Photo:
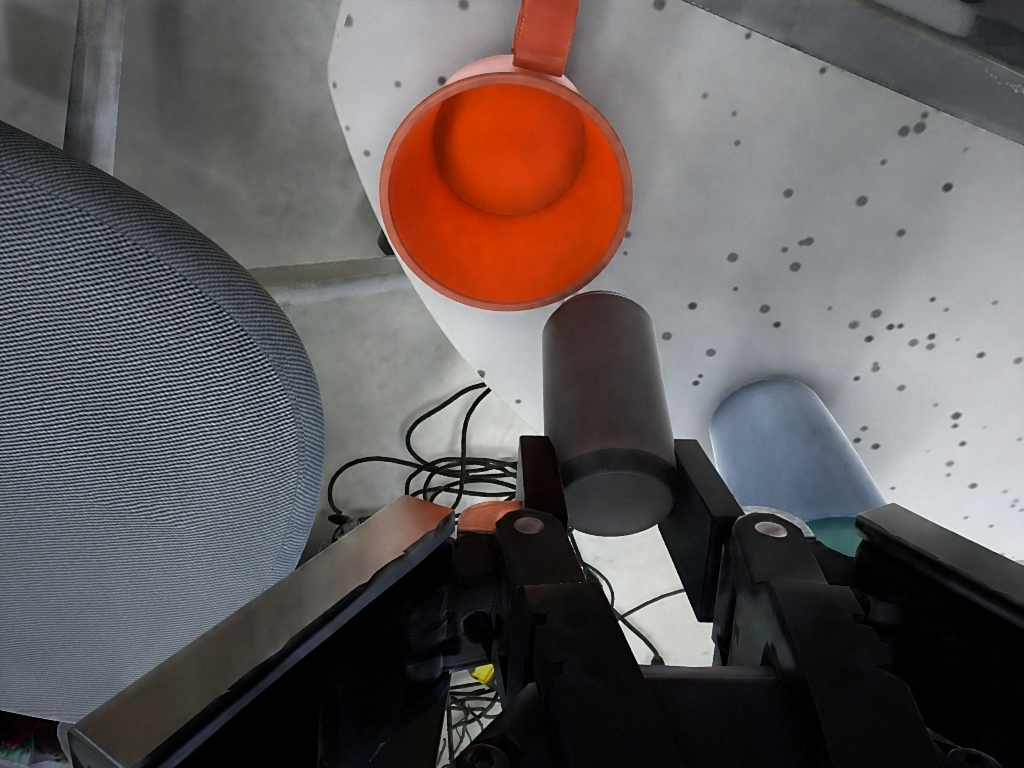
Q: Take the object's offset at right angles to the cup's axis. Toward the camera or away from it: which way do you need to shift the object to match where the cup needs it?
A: Toward
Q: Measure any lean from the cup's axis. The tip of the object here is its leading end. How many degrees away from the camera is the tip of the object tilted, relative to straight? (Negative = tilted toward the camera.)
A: -9°
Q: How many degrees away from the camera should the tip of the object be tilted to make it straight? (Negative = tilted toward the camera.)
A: 9°
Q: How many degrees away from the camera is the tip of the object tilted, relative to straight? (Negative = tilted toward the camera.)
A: -9°
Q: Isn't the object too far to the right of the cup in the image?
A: Yes
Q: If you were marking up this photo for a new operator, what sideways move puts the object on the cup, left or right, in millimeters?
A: Left, 20 mm
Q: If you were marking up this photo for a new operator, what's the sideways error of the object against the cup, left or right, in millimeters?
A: Right, 20 mm
